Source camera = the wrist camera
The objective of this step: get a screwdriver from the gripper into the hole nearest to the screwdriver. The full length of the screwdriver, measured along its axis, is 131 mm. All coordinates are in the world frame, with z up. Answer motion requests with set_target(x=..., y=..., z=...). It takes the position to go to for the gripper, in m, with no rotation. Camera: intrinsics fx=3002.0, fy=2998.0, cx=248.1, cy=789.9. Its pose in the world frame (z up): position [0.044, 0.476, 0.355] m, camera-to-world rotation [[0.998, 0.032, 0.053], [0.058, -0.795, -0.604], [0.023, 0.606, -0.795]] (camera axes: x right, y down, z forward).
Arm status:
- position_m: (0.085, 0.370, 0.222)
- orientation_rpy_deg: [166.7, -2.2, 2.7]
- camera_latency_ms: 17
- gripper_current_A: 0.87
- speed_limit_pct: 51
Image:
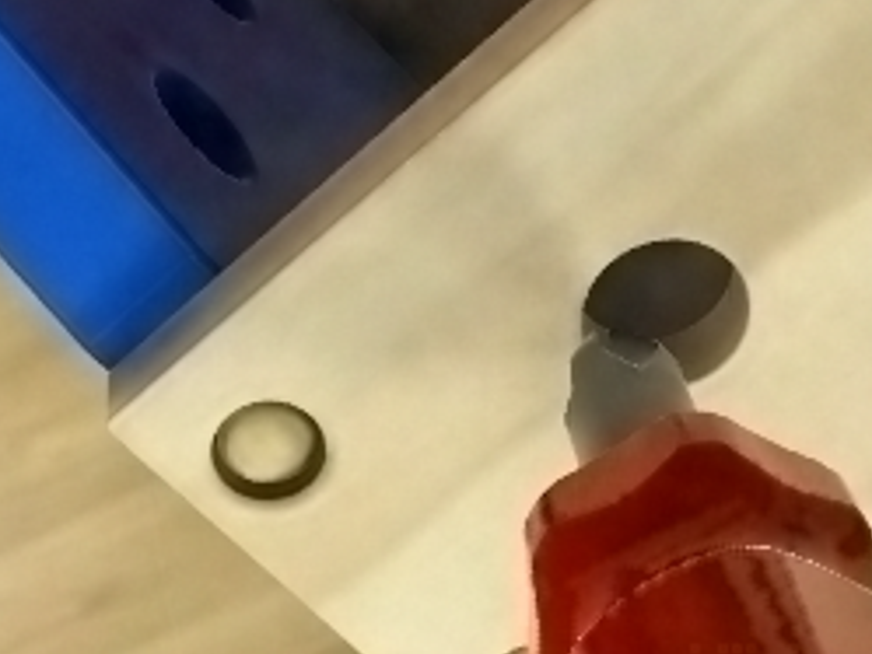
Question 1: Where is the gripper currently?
(0.085, 0.370, 0.222)

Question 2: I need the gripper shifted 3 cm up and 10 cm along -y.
set_target(x=0.085, y=0.270, z=0.252)
